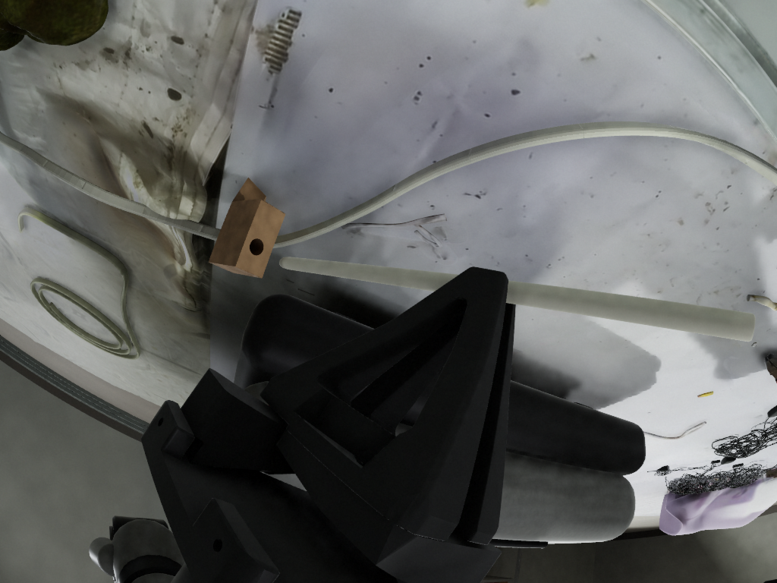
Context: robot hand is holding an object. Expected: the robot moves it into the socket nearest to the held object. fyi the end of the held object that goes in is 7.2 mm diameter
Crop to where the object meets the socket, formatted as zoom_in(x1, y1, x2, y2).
zoom_in(220, 200, 320, 300)
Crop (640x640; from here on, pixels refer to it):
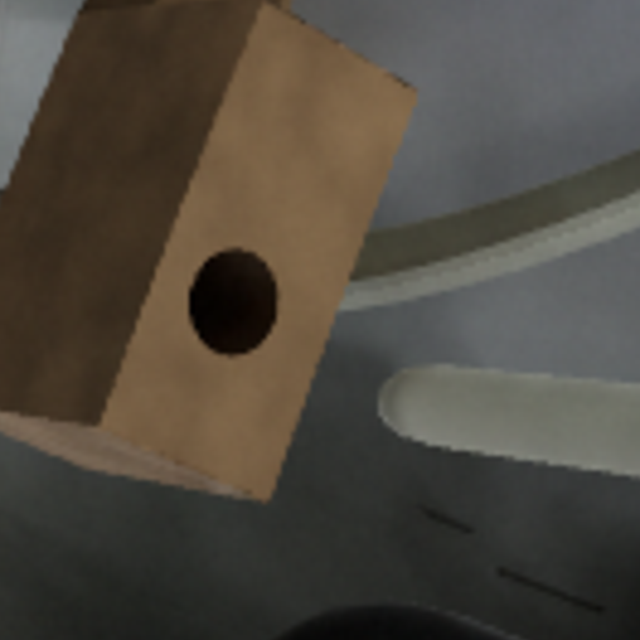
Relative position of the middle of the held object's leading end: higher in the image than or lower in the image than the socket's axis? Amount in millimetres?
Lower, 7.6 mm
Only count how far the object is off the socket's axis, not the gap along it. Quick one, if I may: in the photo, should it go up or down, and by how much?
Up, 7.6 mm
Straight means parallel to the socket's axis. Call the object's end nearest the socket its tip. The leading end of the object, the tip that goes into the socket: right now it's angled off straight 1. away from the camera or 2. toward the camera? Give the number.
1
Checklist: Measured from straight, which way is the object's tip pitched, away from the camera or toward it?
The tip is pitched 8° away from the camera.
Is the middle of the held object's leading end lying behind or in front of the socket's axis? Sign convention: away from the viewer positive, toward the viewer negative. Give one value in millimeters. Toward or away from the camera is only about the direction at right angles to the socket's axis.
5.2
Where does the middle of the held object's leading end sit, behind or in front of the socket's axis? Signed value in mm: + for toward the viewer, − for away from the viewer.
-5.2
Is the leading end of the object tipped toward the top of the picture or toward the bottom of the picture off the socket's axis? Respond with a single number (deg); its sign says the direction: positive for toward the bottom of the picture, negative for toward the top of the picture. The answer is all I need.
0
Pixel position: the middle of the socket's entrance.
(234, 302)
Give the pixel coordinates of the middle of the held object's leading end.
(396, 400)
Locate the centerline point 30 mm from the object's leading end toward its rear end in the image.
(572, 422)
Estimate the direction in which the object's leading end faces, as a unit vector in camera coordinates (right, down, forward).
[-0.70, -0.12, 0.71]
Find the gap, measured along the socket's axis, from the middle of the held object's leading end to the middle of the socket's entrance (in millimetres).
21.2 mm
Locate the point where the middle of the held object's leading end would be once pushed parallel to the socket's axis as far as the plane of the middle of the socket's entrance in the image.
(269, 384)
